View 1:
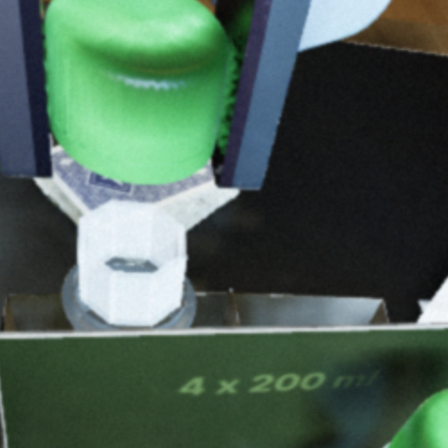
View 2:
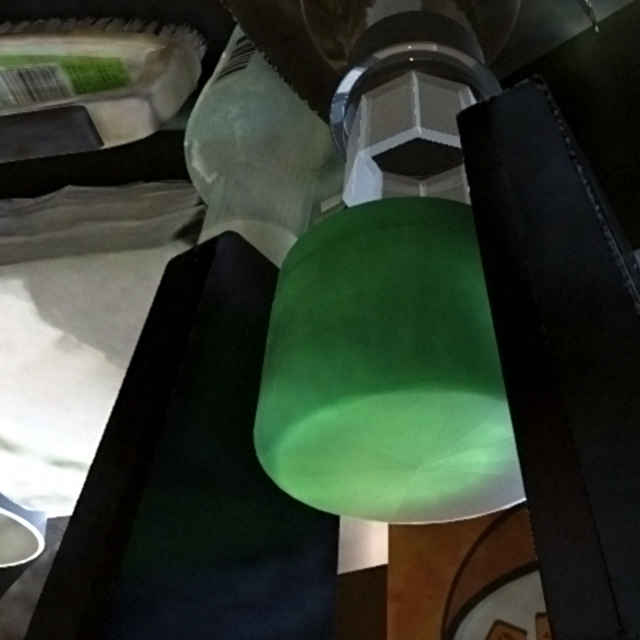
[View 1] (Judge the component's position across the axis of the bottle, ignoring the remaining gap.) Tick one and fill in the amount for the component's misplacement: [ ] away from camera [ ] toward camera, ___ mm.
Away from camera, 4.2 mm
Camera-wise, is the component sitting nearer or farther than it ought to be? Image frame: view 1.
farther
